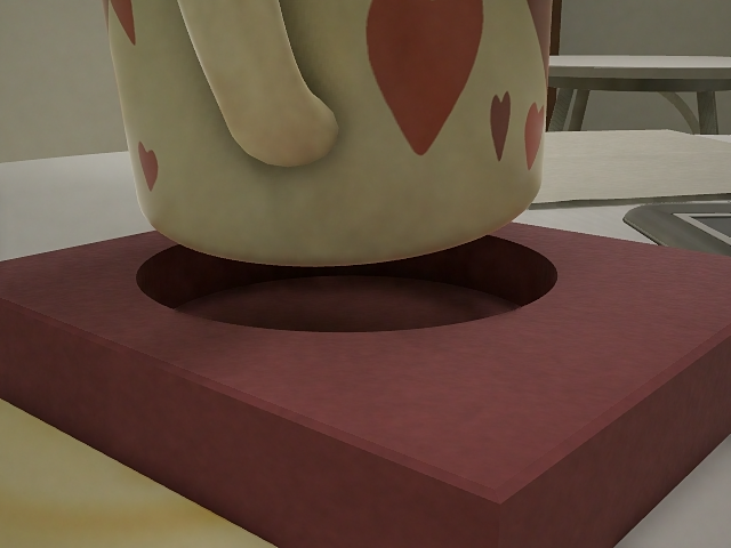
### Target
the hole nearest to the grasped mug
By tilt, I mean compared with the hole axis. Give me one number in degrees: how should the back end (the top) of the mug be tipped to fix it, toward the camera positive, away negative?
-10°

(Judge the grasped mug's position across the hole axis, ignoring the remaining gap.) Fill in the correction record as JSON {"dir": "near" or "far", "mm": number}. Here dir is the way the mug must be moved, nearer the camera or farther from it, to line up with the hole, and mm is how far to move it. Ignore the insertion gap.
{"dir": "near", "mm": 8.9}

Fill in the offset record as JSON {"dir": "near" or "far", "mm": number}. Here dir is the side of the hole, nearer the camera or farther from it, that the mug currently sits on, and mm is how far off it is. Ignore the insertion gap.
{"dir": "far", "mm": 8.9}

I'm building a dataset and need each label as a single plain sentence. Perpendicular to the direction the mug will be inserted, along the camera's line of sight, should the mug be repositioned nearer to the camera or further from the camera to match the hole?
It should be repositioned nearer to the camera.

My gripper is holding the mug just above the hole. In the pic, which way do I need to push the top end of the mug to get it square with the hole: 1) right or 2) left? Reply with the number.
1

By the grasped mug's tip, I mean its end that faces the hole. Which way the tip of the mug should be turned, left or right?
It should be turned to the left.

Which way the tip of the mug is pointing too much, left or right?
It points too much to the right.

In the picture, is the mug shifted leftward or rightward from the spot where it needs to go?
It's shifted leftward.

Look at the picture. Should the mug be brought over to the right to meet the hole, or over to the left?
right

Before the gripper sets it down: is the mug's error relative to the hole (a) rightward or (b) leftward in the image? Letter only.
b
